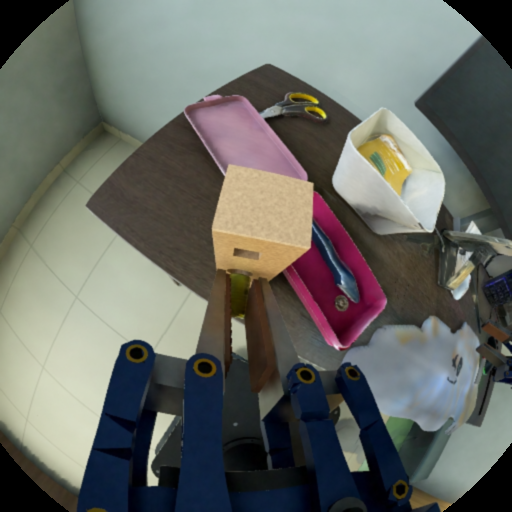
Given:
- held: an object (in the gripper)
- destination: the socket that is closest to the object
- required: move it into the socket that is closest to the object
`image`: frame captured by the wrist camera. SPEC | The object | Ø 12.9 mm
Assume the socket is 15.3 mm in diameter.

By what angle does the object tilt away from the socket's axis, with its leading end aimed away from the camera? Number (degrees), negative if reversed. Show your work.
If it were straight, the object would be seen about 79° from end-on
It's seen about 78° from end-on
Its back end leans 79 - 78 = 1° towards the camera, so its leading end points away from the camera
Answer: 1
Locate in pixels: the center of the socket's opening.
[240, 272]
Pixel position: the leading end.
[239, 275]
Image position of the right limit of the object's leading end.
[251, 277]
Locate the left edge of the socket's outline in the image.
[226, 270]
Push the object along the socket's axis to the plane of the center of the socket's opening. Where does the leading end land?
[240, 271]
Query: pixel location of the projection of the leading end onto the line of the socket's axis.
[239, 276]
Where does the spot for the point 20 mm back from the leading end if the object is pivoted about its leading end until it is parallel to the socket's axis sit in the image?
[233, 311]
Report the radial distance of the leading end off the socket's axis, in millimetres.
1.9 mm
